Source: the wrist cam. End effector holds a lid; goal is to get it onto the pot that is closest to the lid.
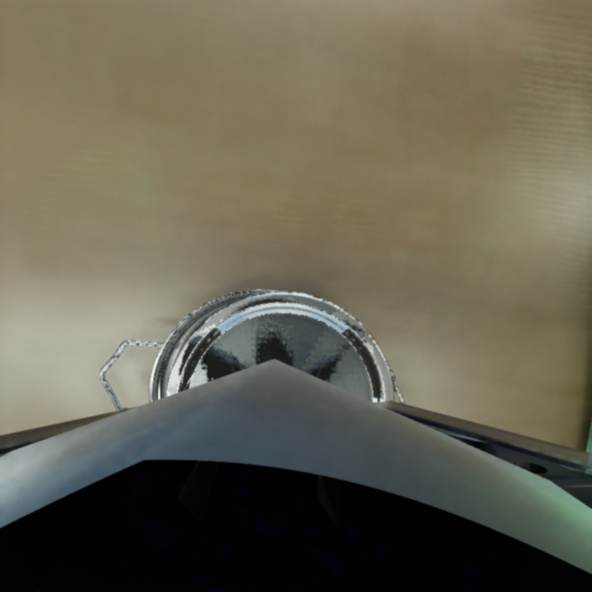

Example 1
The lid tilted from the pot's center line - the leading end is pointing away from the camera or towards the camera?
Away

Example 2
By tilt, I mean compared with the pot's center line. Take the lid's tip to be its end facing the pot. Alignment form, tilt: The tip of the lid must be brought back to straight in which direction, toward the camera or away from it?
The tip must be brought back 4° toward the camera.

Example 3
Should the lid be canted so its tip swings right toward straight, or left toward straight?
Left
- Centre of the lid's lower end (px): (281, 404)
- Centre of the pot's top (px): (259, 395)
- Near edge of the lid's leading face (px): (272, 291)
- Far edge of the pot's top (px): (268, 496)
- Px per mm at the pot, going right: 2.2
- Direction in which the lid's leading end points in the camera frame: [-0.06, -0.05, 1.00]
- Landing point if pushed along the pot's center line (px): (280, 394)
